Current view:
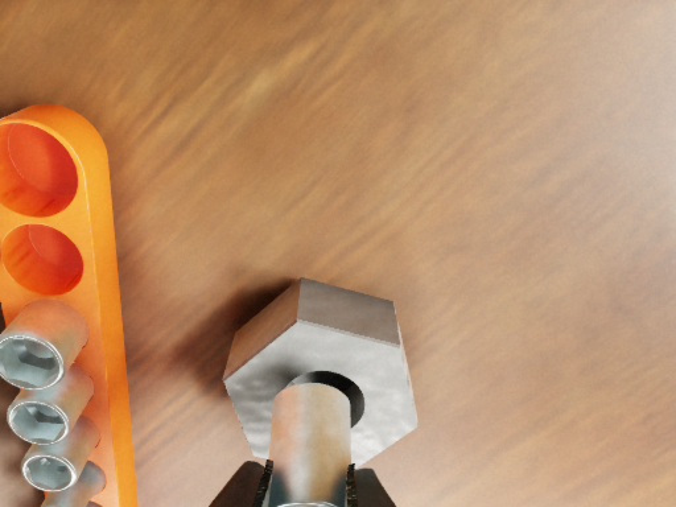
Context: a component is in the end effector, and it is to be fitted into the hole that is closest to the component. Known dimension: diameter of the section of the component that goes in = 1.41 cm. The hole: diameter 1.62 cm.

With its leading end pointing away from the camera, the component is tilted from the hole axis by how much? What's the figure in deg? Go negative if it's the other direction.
-18
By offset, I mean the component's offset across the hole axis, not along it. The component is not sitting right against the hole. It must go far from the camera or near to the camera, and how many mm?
Far from the camera, by 4.6 mm.
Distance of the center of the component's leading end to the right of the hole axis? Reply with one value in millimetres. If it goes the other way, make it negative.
-2.0
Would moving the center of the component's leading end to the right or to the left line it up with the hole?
Right
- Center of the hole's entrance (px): (322, 404)
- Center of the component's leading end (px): (311, 402)
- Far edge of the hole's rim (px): (321, 437)
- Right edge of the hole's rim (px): (365, 406)
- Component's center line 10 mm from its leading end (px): (309, 454)
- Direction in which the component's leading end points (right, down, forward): [0.01, -0.70, 0.71]
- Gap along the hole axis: 4.8 mm
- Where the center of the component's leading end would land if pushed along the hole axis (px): (312, 385)
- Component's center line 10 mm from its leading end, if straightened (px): (309, 443)
